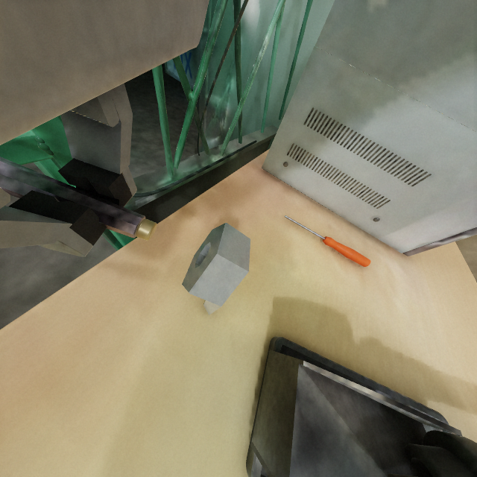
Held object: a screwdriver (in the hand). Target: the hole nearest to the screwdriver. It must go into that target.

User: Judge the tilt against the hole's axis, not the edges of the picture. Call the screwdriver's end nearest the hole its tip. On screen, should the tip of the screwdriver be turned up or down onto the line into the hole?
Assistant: down
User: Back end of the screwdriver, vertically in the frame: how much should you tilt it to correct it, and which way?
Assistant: 8°, up
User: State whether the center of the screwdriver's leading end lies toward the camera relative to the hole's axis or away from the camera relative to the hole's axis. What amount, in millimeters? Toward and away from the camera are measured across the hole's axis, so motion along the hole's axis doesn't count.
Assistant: Unclear from this view: somewhere between 3.0 mm away and 13.0 mm away. I'd look again from closer, or from another side.
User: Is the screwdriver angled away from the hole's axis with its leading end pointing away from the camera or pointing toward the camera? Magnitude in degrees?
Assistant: 3 degrees toward
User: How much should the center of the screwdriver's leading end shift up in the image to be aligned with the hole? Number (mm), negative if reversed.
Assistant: 1.7
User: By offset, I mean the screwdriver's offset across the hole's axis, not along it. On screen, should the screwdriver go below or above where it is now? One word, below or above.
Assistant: above
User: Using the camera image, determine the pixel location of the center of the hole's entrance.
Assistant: [202, 254]
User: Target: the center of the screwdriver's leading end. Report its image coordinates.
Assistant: [153, 232]
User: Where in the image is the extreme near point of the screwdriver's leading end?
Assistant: [151, 231]
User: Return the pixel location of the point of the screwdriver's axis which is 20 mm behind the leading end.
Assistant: [106, 214]
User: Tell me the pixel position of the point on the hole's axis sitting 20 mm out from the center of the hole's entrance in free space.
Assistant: [167, 235]
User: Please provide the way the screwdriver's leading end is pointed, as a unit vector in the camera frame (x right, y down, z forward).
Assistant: [0.85, 0.39, 0.36]
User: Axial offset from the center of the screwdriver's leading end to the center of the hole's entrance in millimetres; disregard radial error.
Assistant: 26.4 mm
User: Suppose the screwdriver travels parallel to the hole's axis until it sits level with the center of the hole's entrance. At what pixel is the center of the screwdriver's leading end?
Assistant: [198, 256]
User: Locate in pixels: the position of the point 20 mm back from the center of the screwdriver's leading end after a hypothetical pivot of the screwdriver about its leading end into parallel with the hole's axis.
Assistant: [109, 209]
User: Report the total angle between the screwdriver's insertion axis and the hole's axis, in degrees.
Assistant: 8
